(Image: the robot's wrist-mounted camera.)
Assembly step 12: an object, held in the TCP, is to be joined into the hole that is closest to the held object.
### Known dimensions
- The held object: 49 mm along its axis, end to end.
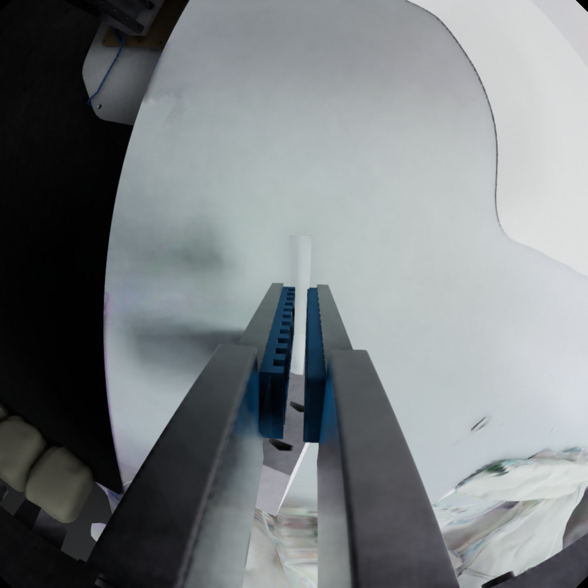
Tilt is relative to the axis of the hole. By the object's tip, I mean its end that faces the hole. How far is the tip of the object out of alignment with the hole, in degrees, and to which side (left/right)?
10 degrees, right
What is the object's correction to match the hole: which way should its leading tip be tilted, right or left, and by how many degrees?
Left, 10 degrees
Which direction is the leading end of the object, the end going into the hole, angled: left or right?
right
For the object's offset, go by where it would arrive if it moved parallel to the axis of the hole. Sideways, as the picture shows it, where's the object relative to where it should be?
Too far left
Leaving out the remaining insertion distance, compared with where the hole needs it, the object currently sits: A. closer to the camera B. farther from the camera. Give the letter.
B
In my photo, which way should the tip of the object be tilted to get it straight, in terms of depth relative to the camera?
Away from the camera
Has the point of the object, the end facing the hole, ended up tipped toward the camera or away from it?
Toward the camera
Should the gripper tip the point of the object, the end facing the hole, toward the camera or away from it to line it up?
Away from it
